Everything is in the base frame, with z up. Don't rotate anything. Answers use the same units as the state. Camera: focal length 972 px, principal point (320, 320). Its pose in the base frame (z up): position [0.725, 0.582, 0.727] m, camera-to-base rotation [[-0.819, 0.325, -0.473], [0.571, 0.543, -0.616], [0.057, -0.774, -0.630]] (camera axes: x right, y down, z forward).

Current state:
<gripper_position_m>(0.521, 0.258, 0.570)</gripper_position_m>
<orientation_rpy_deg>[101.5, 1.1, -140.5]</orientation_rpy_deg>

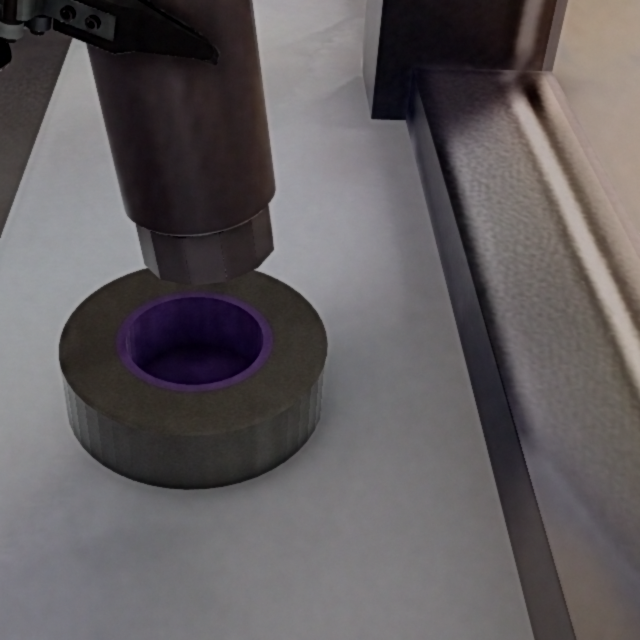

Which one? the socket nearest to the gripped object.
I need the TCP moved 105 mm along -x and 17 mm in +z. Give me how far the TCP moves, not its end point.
(-0.105, 0.000, 0.017)

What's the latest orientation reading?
[101.5, 1.1, -140.5]
